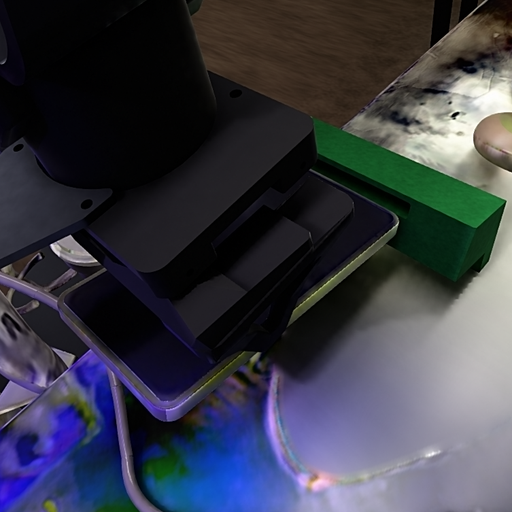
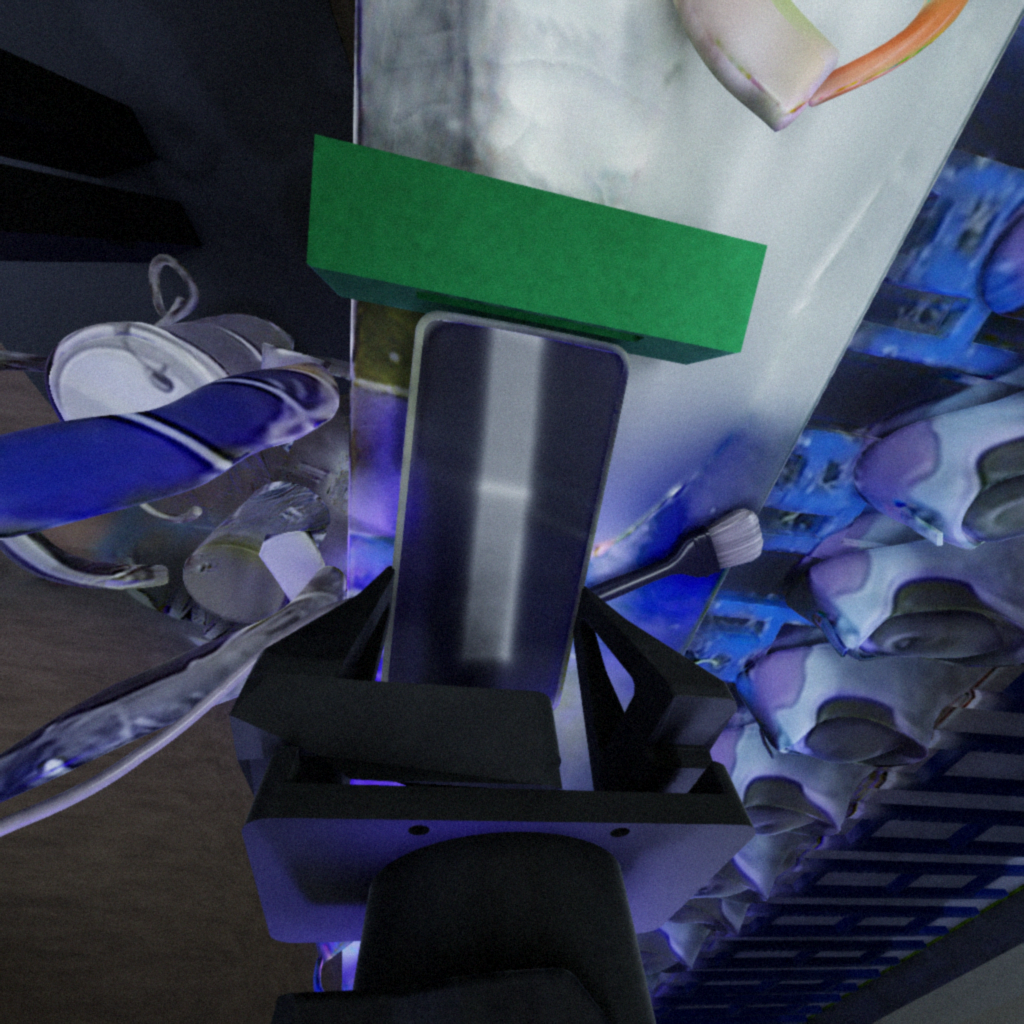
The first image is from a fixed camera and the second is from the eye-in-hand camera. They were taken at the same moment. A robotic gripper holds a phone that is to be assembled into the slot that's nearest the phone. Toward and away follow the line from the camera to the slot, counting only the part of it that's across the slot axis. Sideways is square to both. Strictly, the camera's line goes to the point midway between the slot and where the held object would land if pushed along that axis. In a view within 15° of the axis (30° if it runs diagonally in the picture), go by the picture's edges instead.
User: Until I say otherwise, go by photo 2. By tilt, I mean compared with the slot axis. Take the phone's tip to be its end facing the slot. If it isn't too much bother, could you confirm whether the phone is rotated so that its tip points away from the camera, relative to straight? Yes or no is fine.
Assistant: No
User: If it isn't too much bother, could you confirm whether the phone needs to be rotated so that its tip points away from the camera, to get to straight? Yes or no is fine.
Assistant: Yes
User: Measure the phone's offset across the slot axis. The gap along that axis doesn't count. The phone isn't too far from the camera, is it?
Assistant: Yes, it is.
